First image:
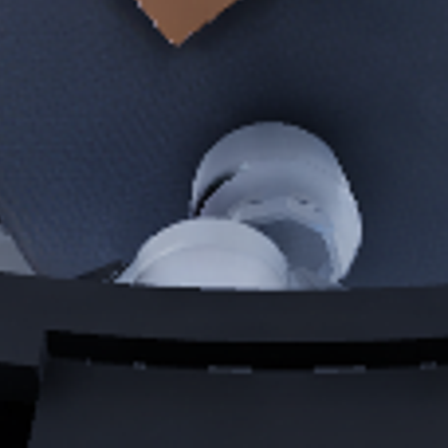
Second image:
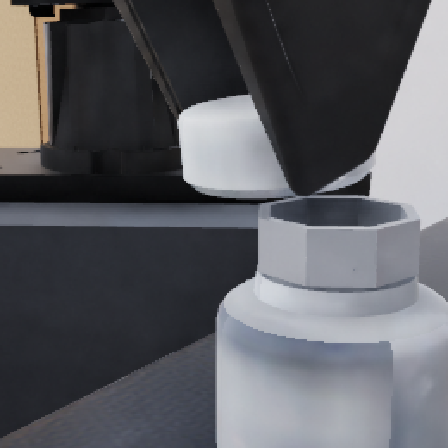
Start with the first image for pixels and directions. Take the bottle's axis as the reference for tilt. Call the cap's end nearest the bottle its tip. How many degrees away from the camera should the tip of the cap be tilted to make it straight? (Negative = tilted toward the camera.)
4°
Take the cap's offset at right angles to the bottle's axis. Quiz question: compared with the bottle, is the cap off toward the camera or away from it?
Away from it
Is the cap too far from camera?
Yes
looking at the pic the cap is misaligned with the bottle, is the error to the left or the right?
to the left
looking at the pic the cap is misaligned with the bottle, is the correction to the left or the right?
to the right
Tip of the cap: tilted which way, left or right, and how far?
2° to the right
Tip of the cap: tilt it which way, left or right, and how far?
2° to the left
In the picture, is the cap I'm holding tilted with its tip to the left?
No
